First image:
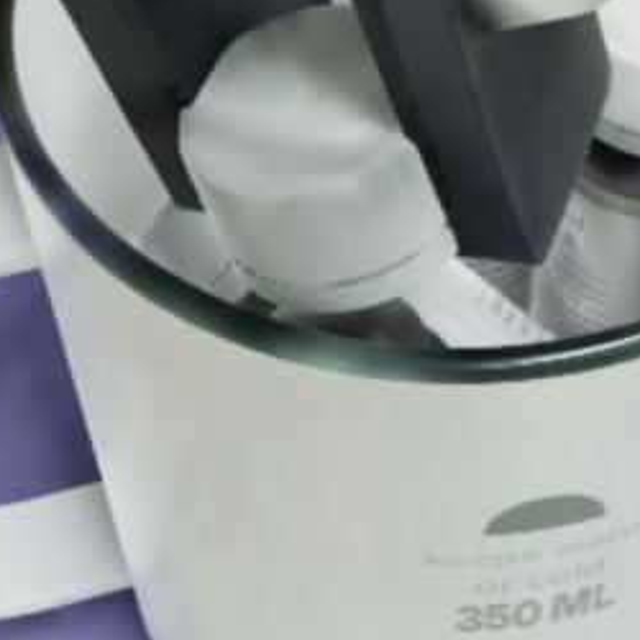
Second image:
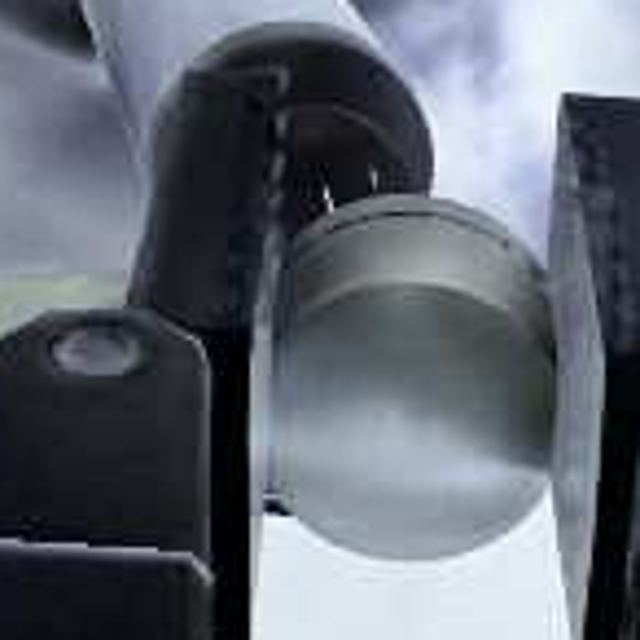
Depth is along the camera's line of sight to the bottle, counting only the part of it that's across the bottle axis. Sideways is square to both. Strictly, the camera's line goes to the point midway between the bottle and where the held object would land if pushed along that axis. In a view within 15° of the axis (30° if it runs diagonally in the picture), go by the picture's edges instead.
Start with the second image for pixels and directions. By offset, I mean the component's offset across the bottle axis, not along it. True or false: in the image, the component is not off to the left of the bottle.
True
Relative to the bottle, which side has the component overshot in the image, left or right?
Right
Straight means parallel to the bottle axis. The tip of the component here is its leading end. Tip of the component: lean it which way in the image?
Left
